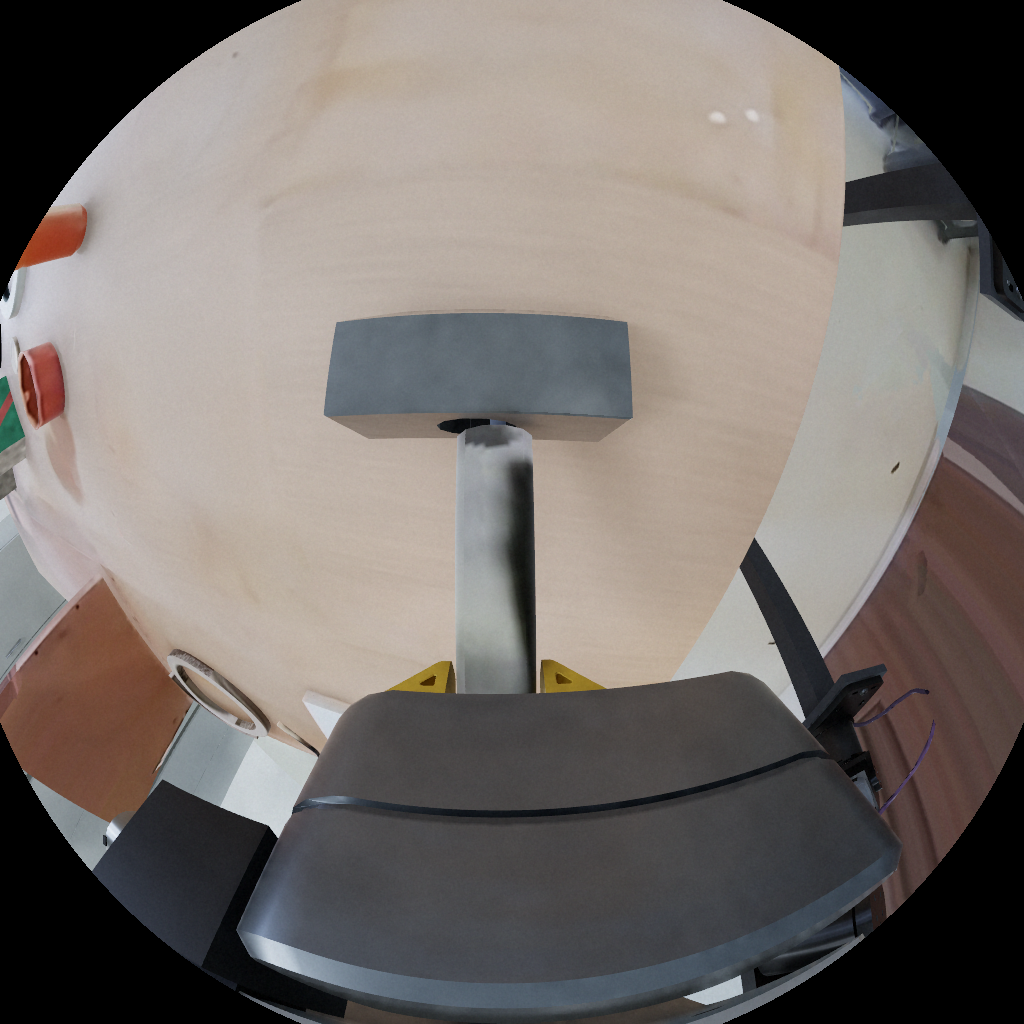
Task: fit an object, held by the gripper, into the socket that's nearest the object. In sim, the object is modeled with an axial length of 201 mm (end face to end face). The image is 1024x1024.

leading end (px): [494, 438]
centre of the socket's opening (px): [477, 427]
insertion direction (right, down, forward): [0.02, -1.00, -0.01]
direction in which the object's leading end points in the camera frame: [0.00, -0.98, 0.18]
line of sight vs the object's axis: 68°
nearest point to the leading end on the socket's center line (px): [476, 438]
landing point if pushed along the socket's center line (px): [495, 427]
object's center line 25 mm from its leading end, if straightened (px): [493, 508]
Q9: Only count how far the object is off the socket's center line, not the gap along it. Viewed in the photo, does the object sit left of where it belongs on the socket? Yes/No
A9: No
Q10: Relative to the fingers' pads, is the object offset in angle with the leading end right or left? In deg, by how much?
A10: right, 1°
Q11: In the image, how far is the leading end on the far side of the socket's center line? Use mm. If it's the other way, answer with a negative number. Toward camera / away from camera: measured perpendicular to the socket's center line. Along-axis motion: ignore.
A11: -1
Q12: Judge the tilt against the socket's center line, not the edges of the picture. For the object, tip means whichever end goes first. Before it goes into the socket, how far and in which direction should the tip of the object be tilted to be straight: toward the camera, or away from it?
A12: 11° toward the camera
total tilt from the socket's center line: 11°
